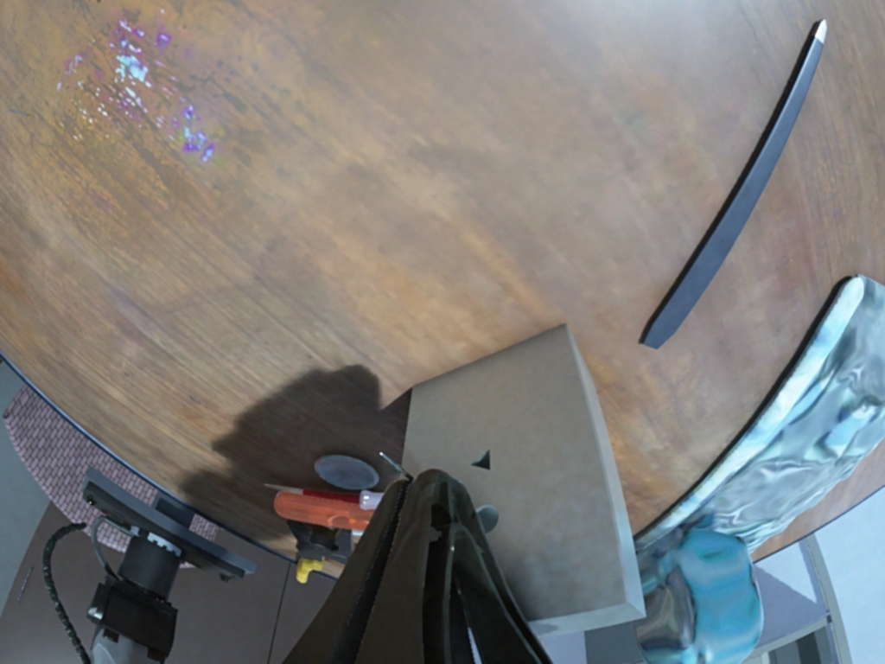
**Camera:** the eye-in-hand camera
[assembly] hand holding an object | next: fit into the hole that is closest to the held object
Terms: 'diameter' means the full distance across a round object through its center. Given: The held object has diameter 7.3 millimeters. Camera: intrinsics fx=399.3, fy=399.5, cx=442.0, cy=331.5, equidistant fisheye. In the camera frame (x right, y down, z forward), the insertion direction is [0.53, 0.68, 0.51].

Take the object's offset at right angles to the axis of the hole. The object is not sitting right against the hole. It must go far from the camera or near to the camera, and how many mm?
Far from the camera, by 4 mm.

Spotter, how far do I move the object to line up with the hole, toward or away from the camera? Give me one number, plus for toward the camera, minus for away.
-4 mm

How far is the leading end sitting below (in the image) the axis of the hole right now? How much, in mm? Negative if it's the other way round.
3

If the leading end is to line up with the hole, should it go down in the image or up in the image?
up

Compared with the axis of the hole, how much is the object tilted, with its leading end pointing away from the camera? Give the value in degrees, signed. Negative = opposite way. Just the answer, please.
-7

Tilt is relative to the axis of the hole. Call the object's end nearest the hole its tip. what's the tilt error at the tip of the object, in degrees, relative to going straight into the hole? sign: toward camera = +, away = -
+7°
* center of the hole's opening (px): (483, 519)
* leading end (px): (446, 505)
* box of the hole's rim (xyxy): [469, 504, 498, 534]
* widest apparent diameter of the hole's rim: 32 px
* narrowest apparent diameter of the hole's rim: 26 px

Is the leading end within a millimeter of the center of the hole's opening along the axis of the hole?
no
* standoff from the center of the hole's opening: 22 mm
